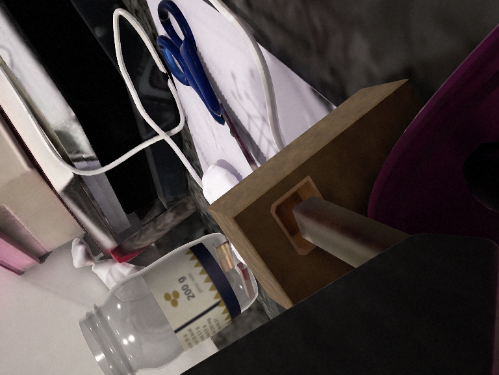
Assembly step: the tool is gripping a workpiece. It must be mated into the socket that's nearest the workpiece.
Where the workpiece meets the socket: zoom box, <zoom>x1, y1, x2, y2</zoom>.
<zoom>190, 130, 420, 360</zoom>
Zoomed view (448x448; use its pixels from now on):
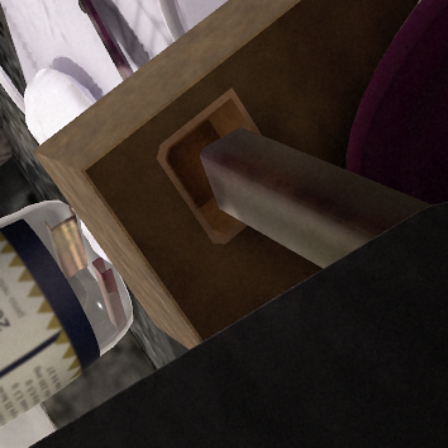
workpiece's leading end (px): x=230, y=170
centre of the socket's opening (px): x=224, y=169
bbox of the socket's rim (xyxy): [161, 97, 285, 240]
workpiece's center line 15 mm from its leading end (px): x=326, y=217
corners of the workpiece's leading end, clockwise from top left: x=197, y=151, x=240, y=126, x=261, y=187, x=220, y=213
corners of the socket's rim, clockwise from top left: x=161, y=153, x=231, y=97, x=285, y=184, x=218, y=240
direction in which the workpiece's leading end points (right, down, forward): [-0.41, -0.20, 0.89]
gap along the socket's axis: 14 mm
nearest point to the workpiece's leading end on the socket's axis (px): x=288, y=186
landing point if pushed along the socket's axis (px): x=172, y=154
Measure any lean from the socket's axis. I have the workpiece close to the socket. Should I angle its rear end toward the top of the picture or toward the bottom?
Top
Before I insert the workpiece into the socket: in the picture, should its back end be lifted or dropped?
Lifted
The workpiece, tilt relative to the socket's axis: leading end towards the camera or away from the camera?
towards
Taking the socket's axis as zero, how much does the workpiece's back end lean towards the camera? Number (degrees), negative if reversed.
-6
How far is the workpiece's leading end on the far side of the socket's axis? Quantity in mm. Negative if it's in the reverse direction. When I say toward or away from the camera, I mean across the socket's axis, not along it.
-7
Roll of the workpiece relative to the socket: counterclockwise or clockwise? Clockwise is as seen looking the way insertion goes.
clockwise
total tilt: 9°
